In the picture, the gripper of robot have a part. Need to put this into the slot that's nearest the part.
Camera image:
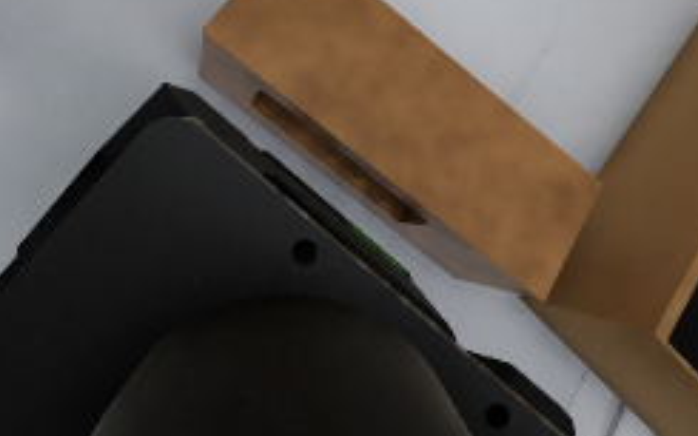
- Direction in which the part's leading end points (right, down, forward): [0.62, -0.73, 0.29]
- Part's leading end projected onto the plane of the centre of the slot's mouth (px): (356, 178)
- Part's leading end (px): (332, 212)
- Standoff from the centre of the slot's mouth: 15.4 mm
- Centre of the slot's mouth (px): (336, 161)
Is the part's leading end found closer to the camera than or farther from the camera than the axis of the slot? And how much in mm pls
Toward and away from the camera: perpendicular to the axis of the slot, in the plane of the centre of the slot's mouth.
Unclear from this view: probably between 0.0 mm and 17.0 mm farther. A closer look or another angle would help.
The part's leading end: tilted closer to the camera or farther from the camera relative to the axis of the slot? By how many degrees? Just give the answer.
0°
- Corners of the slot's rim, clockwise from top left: (260, 87), (433, 225), (399, 223), (249, 104)
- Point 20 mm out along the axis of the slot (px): (304, 205)
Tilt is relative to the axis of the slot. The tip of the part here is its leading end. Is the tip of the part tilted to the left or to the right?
The tip is tilted to the right.
